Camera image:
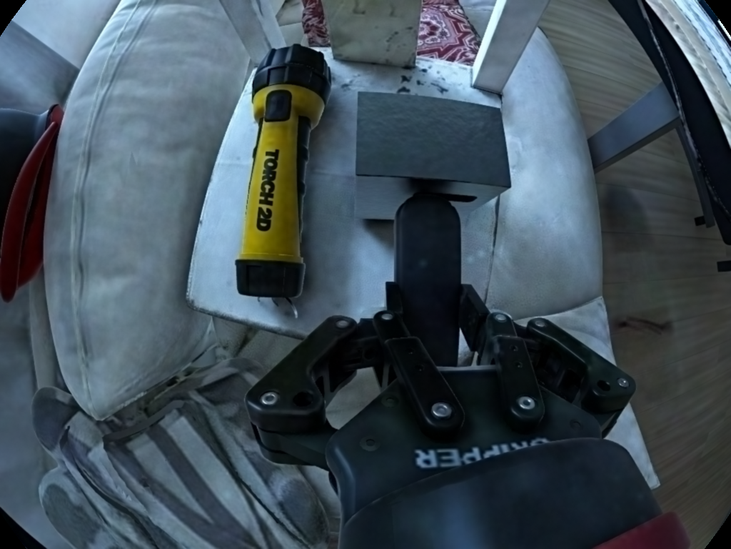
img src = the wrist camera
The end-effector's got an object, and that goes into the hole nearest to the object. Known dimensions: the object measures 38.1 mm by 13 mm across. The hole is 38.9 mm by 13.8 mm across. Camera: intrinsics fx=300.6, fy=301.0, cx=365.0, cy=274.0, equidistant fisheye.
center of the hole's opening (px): (445, 197)
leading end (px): (426, 195)
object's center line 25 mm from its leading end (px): (427, 238)
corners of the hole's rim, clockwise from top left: (415, 191), (479, 196), (470, 202), (410, 198)
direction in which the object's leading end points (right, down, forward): [0.00, -1.00, -0.02]
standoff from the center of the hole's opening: 0.07 cm
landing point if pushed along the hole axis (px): (426, 194)
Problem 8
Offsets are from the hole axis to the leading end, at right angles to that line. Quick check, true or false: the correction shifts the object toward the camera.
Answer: False
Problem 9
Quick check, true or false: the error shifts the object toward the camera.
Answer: True
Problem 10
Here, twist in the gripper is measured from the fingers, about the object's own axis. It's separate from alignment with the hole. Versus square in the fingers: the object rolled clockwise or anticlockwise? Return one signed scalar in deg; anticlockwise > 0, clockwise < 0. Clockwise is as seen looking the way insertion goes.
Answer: -6
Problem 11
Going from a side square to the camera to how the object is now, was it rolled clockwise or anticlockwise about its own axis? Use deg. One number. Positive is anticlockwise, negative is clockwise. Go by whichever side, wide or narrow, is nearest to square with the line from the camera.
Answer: -17
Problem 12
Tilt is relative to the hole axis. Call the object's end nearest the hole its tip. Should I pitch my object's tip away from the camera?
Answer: Yes.
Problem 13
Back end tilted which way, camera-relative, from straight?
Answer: Away from the camera.
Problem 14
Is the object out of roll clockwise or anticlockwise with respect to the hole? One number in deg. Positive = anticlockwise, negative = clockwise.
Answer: -3
